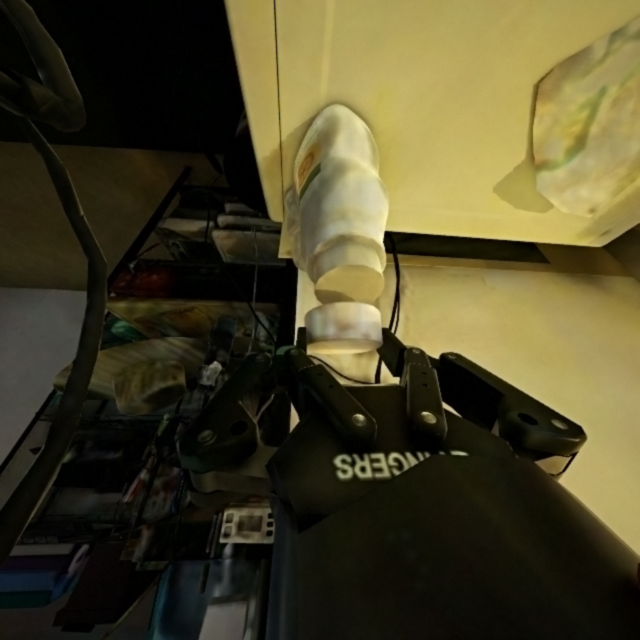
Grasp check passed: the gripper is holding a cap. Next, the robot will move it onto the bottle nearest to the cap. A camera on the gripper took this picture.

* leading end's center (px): [341, 316]
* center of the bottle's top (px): [349, 290]
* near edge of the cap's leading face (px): [338, 301]
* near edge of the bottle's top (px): [346, 264]
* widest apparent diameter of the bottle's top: 70 px
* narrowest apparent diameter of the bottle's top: 44 px
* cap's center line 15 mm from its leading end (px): [342, 333]
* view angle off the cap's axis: 70 deg
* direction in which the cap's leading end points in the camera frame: [-0.02, -0.94, 0.33]
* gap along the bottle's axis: 14 mm
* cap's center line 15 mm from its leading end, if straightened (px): [343, 332]
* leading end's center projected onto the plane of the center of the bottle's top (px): [340, 303]

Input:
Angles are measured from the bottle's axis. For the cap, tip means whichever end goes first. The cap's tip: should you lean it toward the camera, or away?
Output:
away

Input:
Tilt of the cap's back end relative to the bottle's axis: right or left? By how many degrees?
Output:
3 deg left

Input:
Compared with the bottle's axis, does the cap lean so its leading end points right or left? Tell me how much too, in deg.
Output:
3 deg right

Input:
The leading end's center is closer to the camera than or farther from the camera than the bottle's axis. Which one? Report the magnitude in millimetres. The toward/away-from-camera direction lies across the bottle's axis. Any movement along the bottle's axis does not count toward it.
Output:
15 mm farther

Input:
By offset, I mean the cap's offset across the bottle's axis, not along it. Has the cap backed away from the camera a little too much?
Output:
Yes
